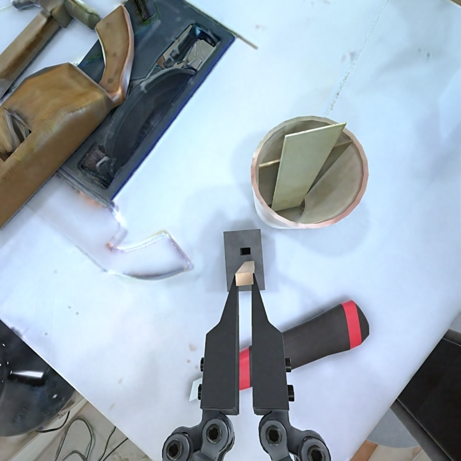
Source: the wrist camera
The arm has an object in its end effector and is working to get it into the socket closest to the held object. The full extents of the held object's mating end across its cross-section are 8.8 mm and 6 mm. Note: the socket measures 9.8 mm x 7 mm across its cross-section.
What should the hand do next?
Turn the object 3 degrees clockwise, as seen from its tail end. Move the object 4 mm left and 12 mm up in the image. Then slide it straight in.
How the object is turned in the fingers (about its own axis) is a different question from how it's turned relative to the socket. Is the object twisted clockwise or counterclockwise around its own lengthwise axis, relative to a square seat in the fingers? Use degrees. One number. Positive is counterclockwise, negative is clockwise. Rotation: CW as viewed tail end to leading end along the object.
5
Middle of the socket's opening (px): (245, 251)
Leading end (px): (249, 264)
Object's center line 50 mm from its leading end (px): (247, 268)
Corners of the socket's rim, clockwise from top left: (239, 248), (250, 247), (250, 254), (240, 255)
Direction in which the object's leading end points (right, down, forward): [0.10, 0.07, 0.99]
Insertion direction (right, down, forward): [0.08, 0.07, 0.99]
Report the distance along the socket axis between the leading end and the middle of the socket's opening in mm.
Can't tell exactly when looking along the axis: probably 0 to 18 mm. A side view would settle it.
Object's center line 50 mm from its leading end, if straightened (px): (249, 268)
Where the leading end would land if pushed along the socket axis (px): (249, 264)
